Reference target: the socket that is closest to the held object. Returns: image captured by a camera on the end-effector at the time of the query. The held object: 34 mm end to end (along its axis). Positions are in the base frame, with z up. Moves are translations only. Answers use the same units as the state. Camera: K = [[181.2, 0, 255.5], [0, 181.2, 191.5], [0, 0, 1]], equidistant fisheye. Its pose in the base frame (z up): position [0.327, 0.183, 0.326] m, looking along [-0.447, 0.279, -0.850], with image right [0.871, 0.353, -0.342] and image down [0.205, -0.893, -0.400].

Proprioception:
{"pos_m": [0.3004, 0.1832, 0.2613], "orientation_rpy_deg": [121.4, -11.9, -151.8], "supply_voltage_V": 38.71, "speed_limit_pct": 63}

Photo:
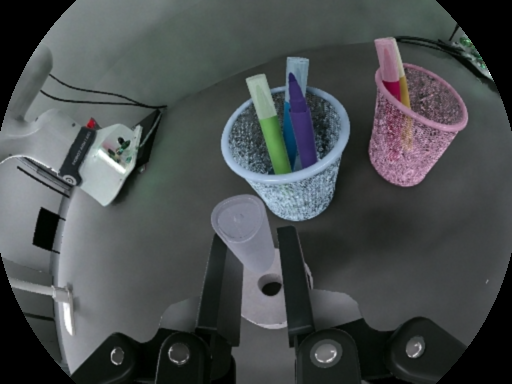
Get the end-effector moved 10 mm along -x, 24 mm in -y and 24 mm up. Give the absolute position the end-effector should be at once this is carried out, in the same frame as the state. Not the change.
[0.2904, 0.1592, 0.2853]

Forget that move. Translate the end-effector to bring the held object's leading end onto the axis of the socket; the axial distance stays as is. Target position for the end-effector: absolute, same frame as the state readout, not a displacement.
[0.2975, 0.1868, 0.2597]

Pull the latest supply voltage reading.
38.71 V
